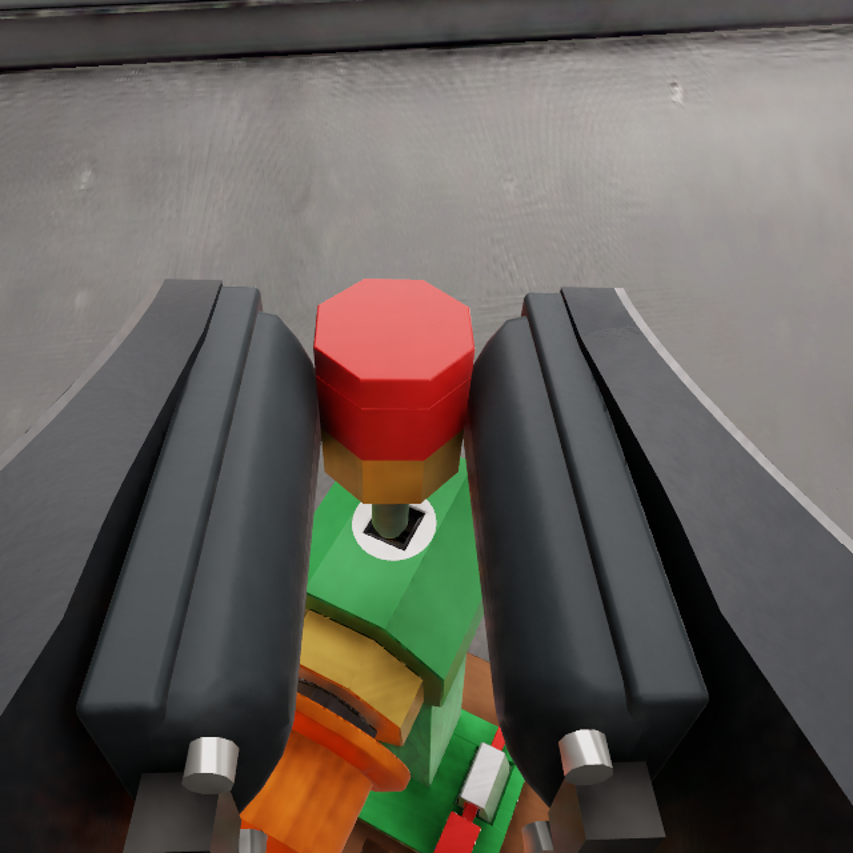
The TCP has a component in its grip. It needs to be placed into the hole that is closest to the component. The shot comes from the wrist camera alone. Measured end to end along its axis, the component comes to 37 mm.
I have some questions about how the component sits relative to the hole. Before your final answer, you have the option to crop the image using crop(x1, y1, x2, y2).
crop(260, 400, 560, 700)
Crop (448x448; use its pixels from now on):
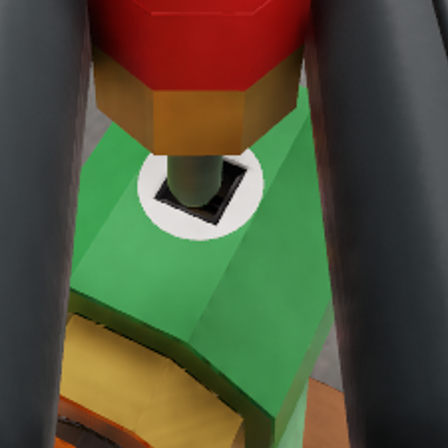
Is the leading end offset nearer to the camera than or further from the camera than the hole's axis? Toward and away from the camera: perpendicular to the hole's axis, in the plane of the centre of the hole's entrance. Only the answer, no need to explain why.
nearer
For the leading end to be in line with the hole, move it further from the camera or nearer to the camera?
further
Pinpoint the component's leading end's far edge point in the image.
[192, 172]
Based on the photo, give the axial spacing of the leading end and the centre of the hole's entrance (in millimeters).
7.7
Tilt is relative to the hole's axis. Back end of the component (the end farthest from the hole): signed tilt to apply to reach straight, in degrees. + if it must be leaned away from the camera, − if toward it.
-4°
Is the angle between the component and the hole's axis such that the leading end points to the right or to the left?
left
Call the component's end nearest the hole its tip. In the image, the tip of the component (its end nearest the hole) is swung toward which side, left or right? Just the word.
left
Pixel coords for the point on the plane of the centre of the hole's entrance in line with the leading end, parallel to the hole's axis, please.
[197, 230]
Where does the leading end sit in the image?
[194, 192]
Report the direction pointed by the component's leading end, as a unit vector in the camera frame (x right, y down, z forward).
[-0.05, 0.67, 0.74]
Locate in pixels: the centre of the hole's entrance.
[201, 182]
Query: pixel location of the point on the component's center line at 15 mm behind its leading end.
[196, 92]
